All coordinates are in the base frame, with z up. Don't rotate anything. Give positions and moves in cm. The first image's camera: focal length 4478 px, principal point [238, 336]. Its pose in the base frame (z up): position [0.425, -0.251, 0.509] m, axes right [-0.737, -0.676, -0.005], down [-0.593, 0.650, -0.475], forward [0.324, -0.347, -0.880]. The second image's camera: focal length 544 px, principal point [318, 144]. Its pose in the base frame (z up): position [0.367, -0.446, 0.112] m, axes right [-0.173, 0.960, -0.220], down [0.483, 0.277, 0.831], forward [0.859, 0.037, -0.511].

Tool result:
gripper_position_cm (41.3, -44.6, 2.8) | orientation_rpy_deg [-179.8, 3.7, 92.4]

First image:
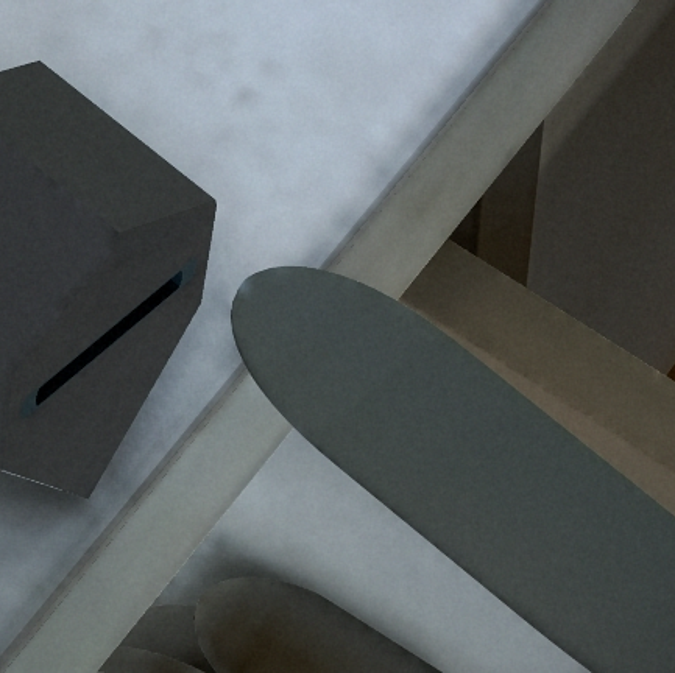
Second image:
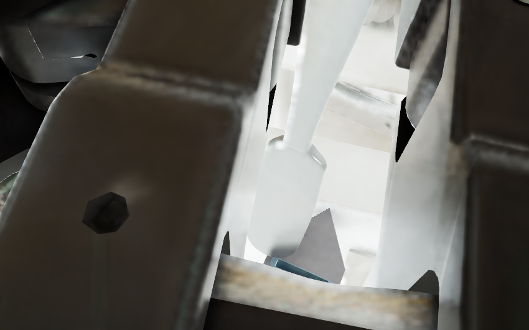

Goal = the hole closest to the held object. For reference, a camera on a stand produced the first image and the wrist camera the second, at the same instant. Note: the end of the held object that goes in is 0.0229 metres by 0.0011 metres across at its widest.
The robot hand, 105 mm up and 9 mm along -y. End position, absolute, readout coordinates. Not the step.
(41.3, -45.5, 13.3)
